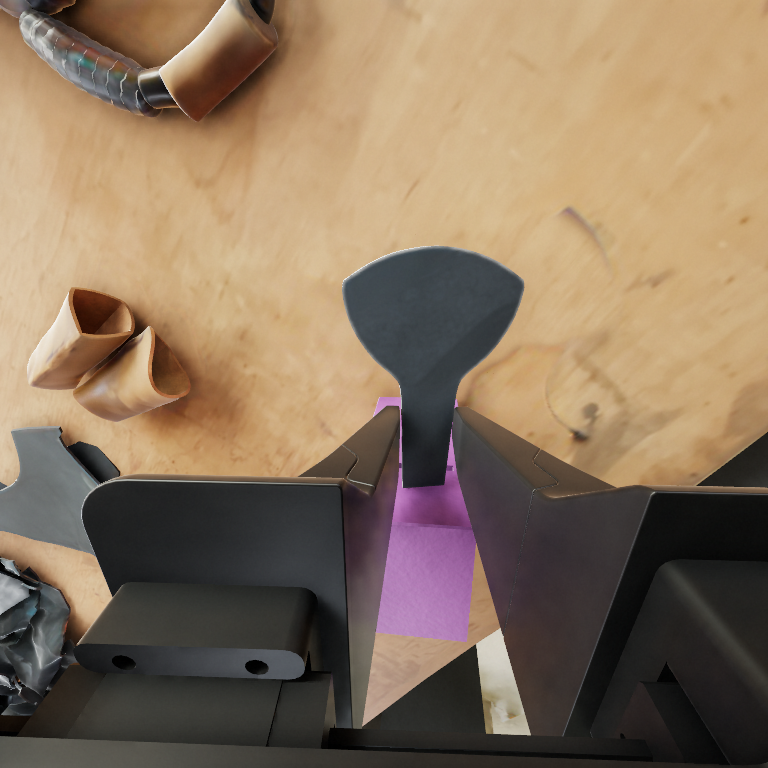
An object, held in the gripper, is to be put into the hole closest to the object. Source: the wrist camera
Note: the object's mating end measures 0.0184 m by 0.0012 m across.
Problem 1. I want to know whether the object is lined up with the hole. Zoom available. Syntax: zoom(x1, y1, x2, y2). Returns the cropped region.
zoom(250, 280, 570, 600)
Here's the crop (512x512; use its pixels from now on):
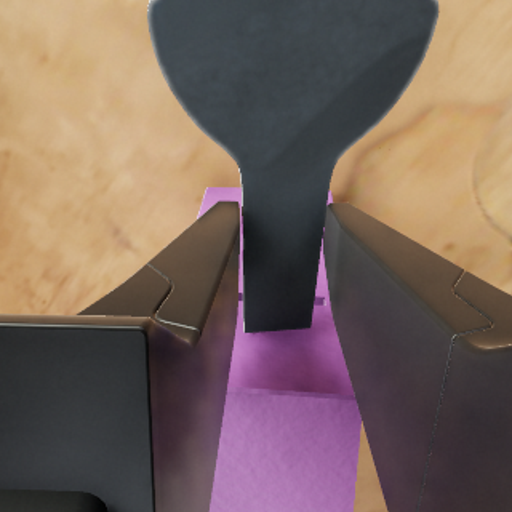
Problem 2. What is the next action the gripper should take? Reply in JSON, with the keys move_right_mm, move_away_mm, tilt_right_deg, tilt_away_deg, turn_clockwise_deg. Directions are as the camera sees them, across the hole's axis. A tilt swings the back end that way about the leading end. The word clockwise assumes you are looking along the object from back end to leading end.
{"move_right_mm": 0.2, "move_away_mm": 11.5, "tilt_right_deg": -2, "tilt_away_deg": -1, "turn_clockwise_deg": 13}
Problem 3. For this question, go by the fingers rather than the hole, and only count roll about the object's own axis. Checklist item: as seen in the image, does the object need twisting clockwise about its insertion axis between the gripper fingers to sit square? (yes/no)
Yes
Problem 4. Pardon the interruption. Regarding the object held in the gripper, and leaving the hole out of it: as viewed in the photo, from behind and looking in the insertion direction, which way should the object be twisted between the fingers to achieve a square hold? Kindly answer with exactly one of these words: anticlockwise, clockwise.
clockwise
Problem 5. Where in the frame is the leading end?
(277, 329)
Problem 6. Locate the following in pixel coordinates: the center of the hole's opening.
(278, 298)
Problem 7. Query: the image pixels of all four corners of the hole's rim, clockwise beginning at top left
(233, 292), (324, 296), (325, 305), (232, 300)
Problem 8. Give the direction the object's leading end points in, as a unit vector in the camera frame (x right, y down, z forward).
[-0.01, 0.93, 0.37]
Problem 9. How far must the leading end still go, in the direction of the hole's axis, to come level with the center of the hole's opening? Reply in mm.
0.7 mm
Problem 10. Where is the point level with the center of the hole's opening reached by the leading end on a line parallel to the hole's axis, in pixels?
(277, 332)
